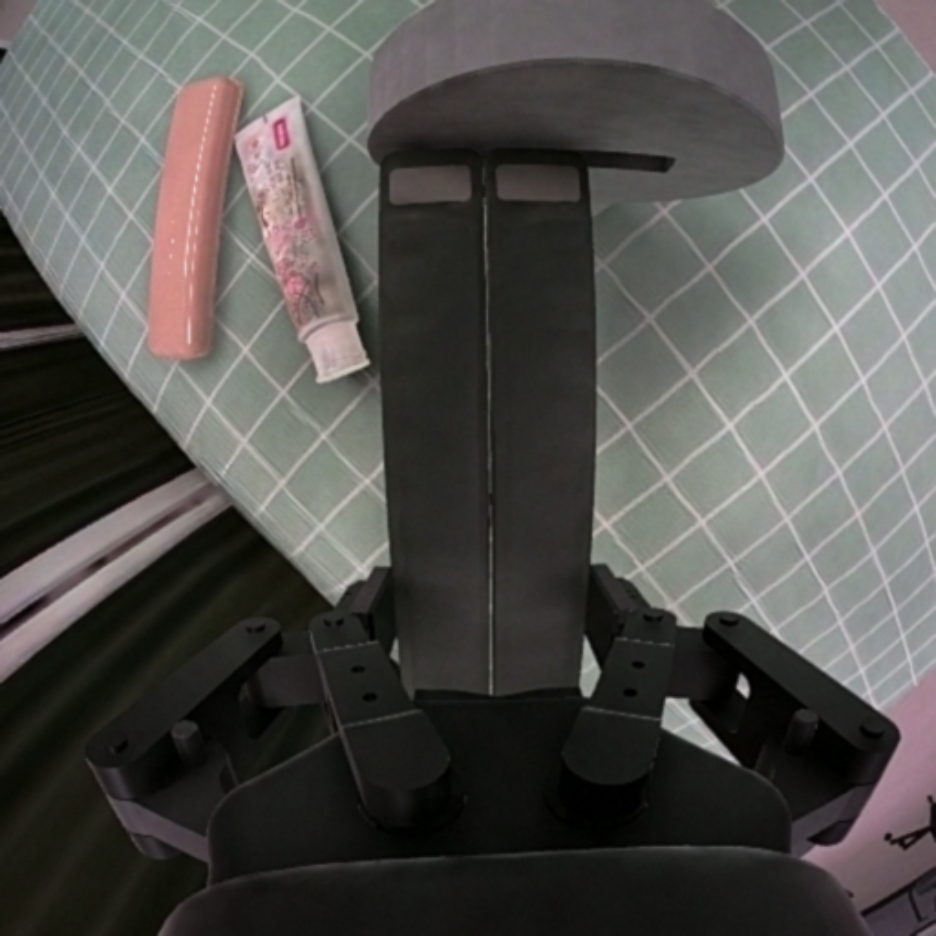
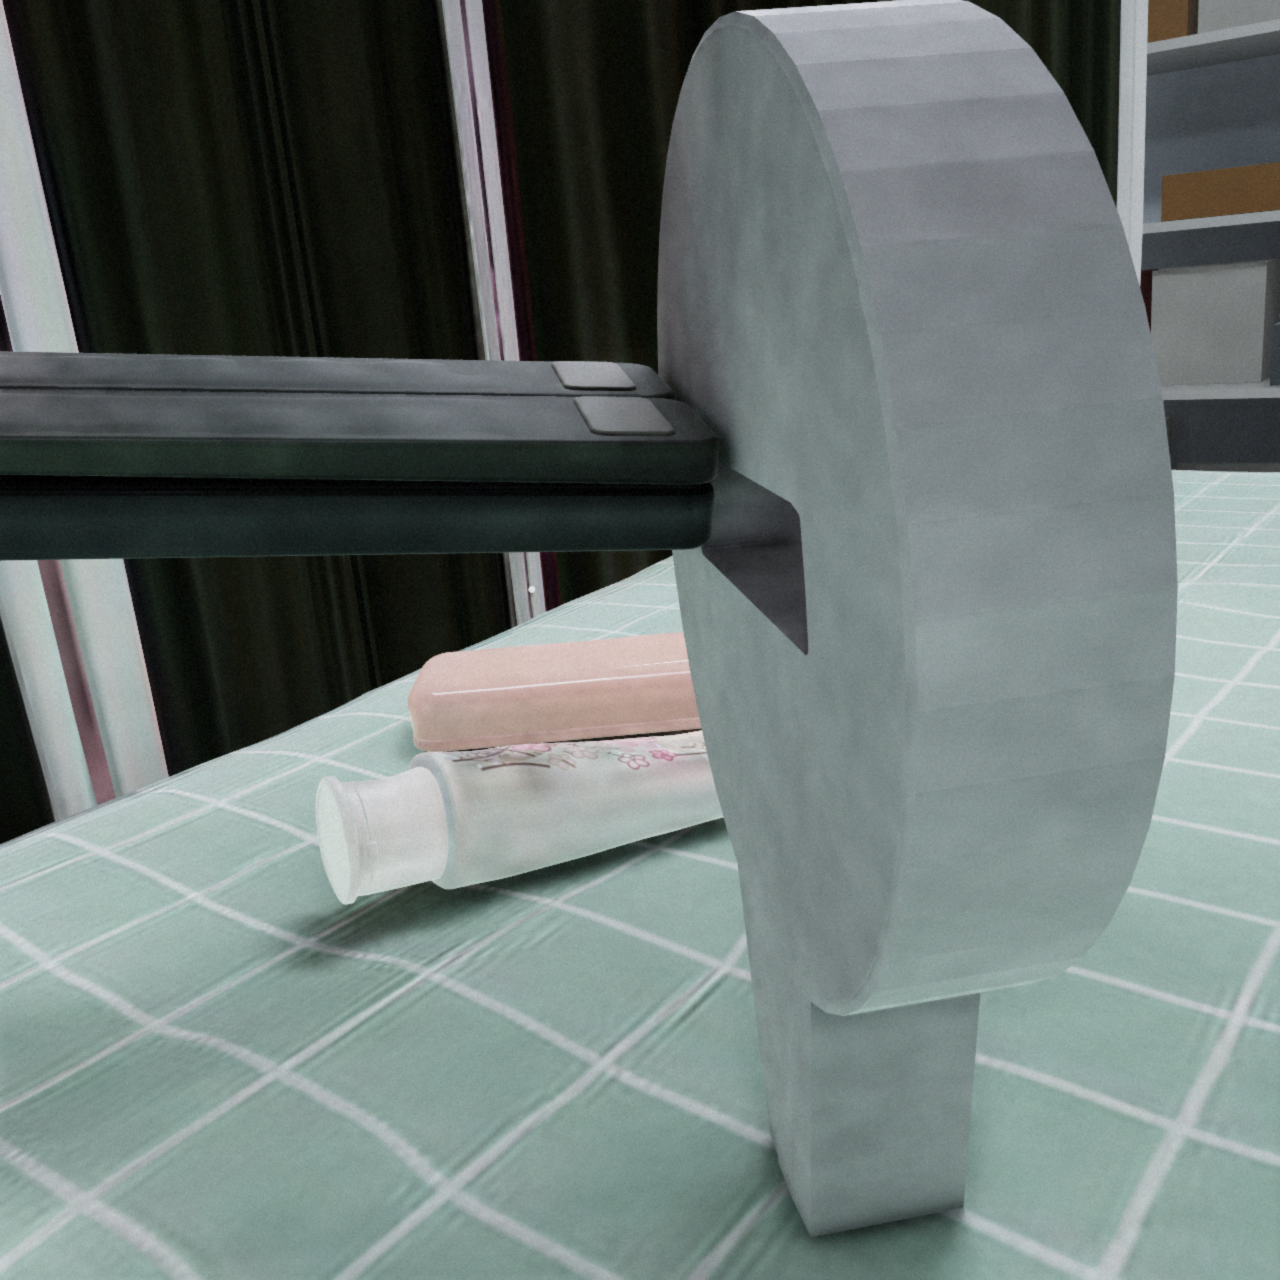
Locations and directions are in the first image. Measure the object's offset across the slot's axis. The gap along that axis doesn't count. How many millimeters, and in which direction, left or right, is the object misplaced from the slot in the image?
28.6 mm, left

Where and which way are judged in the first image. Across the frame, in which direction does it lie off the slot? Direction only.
left

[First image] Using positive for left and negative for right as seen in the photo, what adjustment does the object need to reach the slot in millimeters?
-28.6 mm

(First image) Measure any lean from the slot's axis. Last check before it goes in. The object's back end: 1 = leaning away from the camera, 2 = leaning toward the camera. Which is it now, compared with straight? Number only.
2

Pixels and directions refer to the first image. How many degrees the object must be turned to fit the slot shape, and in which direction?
8° counterclockwise

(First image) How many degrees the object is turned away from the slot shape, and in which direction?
8° clockwise

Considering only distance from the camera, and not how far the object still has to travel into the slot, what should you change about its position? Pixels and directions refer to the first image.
Move it farther from the camera
